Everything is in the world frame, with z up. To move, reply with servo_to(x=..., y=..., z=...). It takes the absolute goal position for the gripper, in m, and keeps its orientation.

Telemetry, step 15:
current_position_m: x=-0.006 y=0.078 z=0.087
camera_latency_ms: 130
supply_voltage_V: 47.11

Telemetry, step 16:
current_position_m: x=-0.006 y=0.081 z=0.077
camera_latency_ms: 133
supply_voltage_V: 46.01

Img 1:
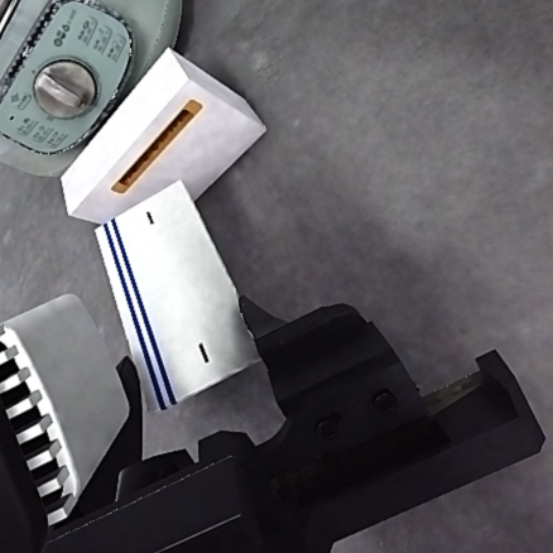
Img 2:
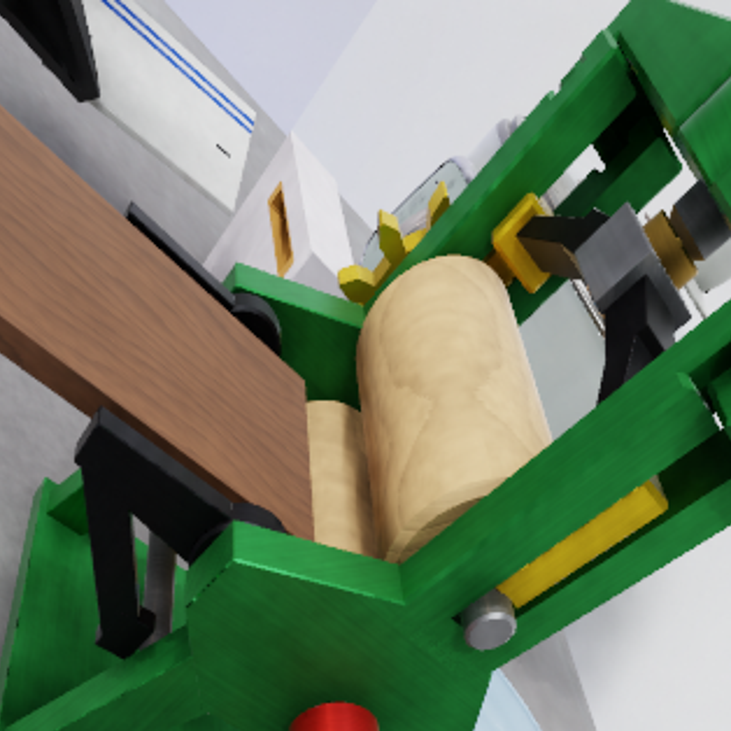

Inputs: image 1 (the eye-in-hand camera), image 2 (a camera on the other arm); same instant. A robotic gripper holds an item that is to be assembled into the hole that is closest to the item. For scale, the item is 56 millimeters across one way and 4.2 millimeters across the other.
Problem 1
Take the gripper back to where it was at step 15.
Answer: servo_to(x=-0.006, y=0.078, z=0.087)

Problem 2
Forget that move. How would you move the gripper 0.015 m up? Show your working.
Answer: Now at x=-0.006 y=0.081 z=0.077
Move by x=0.000 y=0.000 z=0.015
x: -0.006 + 0.000 = -0.006
y: 0.081 + 0.000 = 0.081
z: 0.077 + 0.015 = 0.092
=> servo_to(x=-0.006, y=0.081, z=0.092)

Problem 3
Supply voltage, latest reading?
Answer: 46.01 V
